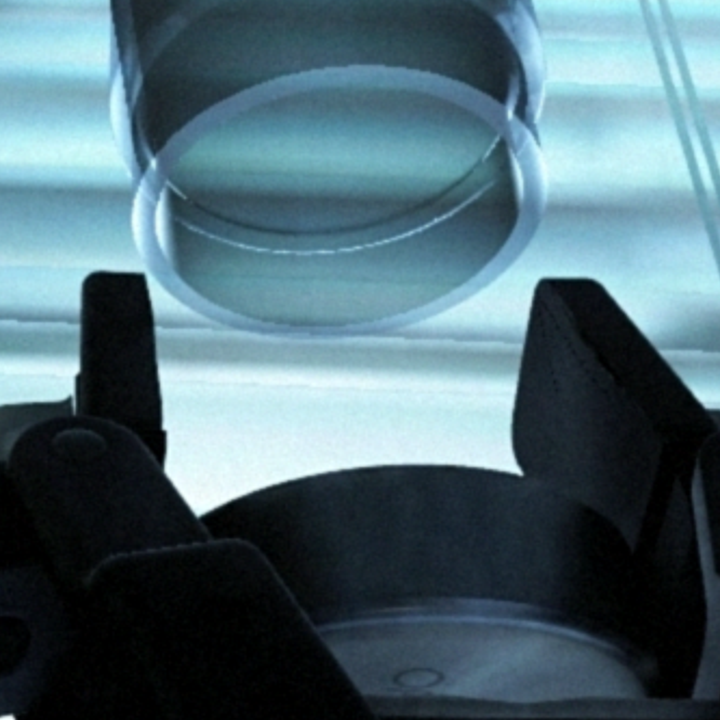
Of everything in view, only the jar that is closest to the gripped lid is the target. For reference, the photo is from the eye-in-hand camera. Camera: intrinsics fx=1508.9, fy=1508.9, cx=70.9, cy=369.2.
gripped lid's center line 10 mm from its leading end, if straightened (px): (391, 688)
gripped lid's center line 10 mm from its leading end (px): (392, 688)
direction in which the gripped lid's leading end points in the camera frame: [0.01, -0.82, 0.58]
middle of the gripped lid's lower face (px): (380, 587)
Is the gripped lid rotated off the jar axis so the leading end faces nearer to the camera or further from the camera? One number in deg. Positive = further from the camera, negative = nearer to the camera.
-0.7
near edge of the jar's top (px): (319, 67)
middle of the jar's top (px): (336, 218)
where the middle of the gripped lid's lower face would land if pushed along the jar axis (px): (352, 338)
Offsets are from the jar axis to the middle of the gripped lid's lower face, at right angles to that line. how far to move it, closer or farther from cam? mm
closer, 19.1 mm
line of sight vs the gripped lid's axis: 63.5°
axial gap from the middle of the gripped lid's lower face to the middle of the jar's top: 29.0 mm
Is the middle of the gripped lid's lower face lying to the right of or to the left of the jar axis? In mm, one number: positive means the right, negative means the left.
0.2
